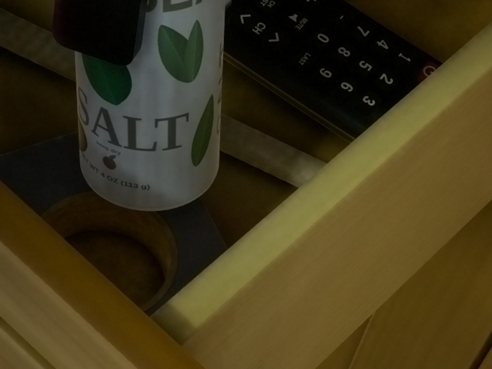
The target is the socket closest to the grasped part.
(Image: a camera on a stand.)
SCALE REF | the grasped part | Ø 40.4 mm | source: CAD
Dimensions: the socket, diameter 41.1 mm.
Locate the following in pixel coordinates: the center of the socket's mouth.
(102, 254)

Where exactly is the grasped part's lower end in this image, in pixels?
(149, 166)

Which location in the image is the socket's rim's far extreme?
(108, 196)

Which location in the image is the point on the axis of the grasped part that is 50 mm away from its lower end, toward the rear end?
(149, 30)

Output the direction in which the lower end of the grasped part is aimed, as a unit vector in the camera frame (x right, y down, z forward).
[-0.11, 0.68, 0.73]

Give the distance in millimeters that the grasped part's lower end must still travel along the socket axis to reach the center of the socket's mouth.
24 mm

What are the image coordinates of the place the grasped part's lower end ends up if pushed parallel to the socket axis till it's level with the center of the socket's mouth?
(145, 207)

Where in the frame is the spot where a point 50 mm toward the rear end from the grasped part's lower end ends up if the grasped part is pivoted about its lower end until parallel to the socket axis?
(161, 65)

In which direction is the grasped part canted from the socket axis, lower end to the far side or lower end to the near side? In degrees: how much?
near side, 14°

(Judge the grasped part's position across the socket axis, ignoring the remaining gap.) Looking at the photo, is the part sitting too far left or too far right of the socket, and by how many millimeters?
Too far right, 11 mm

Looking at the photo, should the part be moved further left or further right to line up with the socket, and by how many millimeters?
Further left, 11 mm

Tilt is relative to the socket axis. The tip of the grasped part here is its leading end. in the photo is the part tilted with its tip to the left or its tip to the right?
right

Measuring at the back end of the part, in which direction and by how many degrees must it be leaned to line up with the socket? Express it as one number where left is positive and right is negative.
-5°

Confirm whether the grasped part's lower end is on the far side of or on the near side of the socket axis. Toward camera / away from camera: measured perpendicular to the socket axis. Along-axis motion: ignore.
far side

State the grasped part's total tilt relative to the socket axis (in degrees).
15°
